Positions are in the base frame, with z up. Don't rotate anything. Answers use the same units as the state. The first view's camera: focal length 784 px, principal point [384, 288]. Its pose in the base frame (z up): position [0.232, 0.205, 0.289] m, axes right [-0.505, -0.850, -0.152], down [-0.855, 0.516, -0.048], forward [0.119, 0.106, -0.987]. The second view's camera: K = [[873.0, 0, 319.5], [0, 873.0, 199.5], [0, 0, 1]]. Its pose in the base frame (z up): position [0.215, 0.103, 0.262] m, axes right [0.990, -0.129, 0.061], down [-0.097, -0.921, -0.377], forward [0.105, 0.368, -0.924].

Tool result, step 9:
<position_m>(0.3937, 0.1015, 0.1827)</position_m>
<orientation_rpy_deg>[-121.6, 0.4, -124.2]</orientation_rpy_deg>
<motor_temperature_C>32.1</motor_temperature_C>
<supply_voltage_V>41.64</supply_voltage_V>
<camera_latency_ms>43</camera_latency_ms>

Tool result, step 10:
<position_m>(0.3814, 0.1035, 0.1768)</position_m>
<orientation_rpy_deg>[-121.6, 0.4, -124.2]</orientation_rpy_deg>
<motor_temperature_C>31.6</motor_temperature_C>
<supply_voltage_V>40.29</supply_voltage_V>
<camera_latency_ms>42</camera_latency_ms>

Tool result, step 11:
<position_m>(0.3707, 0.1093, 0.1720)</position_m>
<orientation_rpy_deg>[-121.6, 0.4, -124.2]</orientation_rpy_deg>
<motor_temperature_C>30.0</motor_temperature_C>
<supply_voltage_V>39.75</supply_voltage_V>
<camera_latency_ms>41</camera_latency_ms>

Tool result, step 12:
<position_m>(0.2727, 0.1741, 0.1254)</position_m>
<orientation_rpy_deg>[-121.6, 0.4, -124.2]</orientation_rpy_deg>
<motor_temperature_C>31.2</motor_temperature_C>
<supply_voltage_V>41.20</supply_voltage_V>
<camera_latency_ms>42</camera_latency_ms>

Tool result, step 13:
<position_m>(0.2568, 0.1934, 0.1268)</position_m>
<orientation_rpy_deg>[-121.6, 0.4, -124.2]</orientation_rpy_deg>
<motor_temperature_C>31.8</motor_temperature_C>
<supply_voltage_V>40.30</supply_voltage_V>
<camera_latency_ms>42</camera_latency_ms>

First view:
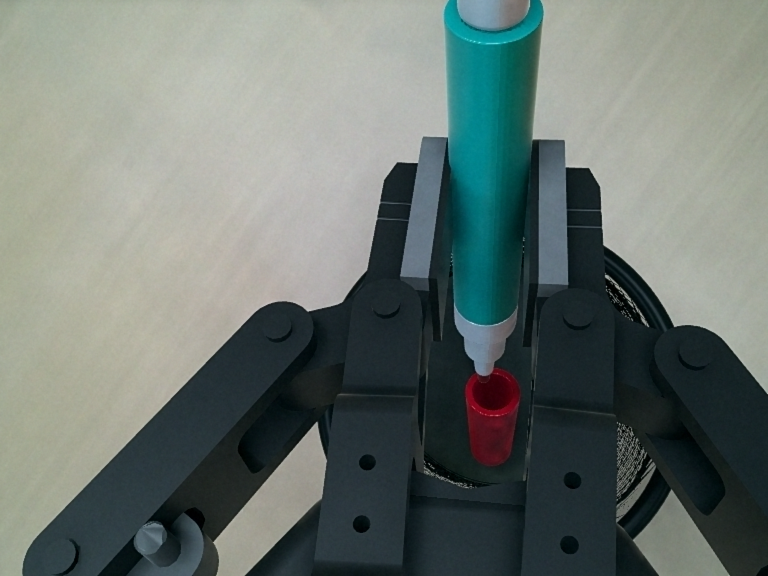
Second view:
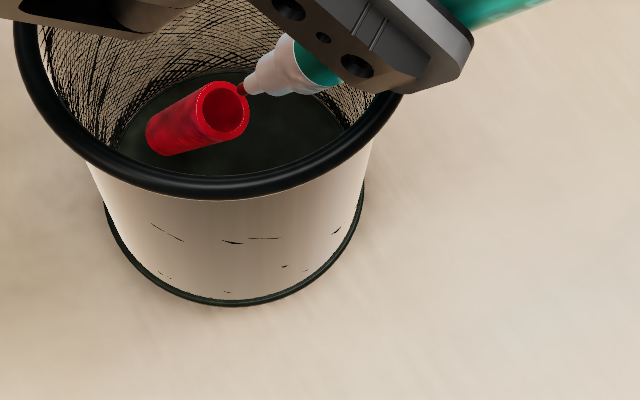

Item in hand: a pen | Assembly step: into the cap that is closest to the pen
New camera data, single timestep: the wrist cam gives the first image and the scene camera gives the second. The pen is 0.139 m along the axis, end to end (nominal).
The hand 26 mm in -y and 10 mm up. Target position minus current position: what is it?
(0.0000, -0.0260, 0.0100)
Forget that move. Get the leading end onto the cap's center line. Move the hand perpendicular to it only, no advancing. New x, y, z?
(0.2566, 0.1903, 0.1258)
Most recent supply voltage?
40.30 V
